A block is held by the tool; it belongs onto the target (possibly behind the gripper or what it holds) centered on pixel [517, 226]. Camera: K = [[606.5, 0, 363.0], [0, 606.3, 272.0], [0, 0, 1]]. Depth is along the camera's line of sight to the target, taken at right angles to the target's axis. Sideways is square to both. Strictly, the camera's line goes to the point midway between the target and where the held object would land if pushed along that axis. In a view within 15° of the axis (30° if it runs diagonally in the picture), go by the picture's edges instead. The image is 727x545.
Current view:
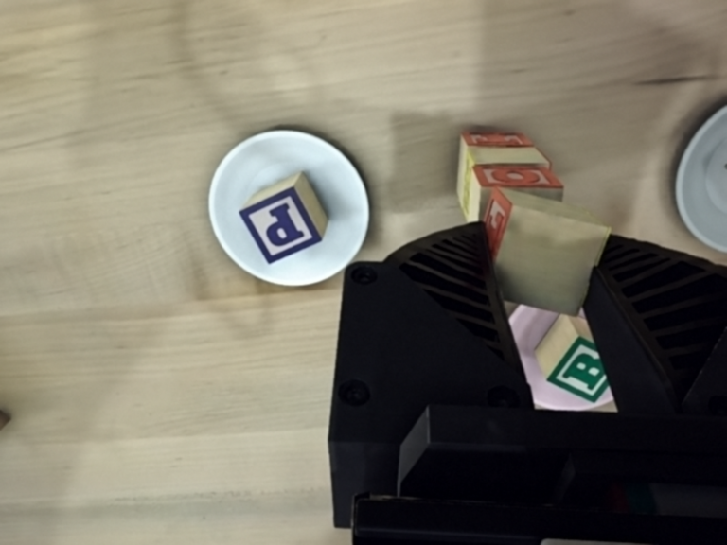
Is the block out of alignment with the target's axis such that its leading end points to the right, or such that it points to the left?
Left

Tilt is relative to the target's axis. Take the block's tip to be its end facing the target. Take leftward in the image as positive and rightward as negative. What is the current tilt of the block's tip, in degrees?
3.3°

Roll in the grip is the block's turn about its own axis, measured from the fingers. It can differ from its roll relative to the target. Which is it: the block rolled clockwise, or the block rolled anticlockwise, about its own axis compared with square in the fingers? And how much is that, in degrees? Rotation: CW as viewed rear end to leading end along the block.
Clockwise, 11.5°

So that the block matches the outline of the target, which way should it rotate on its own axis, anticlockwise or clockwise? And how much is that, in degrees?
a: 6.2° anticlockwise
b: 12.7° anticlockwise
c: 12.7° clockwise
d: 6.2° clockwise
b

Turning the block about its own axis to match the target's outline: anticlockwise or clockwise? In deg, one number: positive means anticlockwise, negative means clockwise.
12.7

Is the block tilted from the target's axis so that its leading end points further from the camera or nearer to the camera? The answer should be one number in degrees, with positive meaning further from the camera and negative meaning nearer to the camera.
3.6

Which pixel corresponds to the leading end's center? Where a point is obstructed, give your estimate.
[524, 237]

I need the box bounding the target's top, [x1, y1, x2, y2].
[473, 184, 565, 266]

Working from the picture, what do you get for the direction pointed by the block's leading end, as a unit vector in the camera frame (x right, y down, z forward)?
[0.04, -0.31, 0.95]

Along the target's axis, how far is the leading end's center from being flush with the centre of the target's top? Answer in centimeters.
1.18 cm

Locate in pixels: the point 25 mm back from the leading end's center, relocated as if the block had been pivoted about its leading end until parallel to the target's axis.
[539, 265]

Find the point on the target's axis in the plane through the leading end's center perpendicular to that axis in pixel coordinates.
[524, 237]

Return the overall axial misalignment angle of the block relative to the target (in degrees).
4.9°
